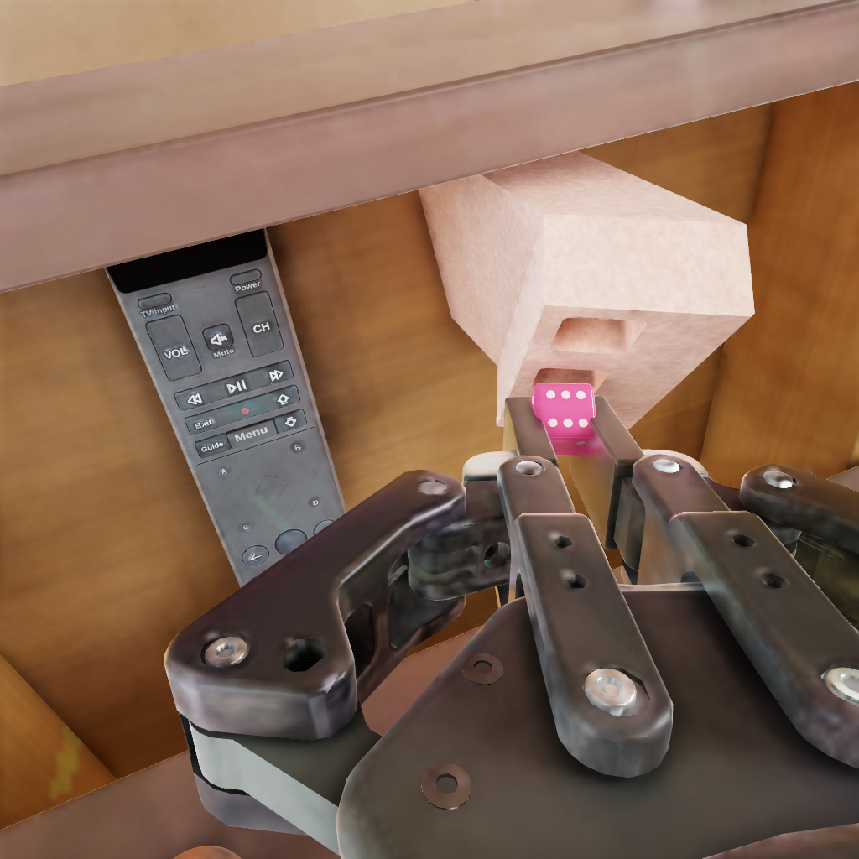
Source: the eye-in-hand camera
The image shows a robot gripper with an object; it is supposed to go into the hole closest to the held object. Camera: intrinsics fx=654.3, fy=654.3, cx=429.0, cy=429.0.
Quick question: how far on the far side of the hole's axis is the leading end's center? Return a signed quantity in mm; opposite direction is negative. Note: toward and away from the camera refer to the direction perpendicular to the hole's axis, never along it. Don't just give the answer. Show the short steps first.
Leading end at [558, 392], hole at [567, 381]
Gap along the axis ≈ 5.8 mm
Pushed straight in, it lands at [558, 370]
Its miss has a component of 11.4 px to the near side
Scale that way ≈ 1.44 px/mm
Offset = 11.4 / 1.44 = 7.9 mm
So: -7.9
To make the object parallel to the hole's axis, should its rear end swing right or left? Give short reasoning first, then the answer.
Leading end at [558, 392]
10 mm back along its center line: [561, 431]
If it were straight, that would be at [558, 432]
The difference has a component of 2.9 px right
At about 4.27 px/mm, that's 2.9 / 4.27 = 0.7 mm
Its rear end leans asin(0.7 / 10) = 4° that way, so its leading end points left
So: left
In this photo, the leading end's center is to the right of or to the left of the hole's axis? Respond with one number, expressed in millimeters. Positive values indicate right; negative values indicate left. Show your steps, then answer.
Leading end at [558, 392], hole at [567, 381]
Gap along the axis ≈ 5.8 mm
Pushed straight in, it lands at [558, 370]
Its miss has a component of 9.7 px left
Scale that way ≈ 4.06 px/mm
Offset = 9.7 / 4.06 = 2.4 mm
So: -2.4
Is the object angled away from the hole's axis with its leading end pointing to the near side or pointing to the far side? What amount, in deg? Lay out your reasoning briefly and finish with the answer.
If it were straight, the object would be seen about 70° from end-on
It's seen about 67° from end-on
Its rear end leans 70 - 67 = 3° to the near side, so its leading end points to the far side
So: 3° to the far side
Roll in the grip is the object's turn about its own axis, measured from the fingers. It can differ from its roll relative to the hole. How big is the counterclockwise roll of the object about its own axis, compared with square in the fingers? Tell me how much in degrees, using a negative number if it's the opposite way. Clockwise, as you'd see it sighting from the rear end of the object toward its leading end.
-2
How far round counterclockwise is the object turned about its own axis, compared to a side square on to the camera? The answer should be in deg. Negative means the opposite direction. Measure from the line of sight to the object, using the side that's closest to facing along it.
-14
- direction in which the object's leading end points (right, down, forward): [0.00, -0.94, 0.35]
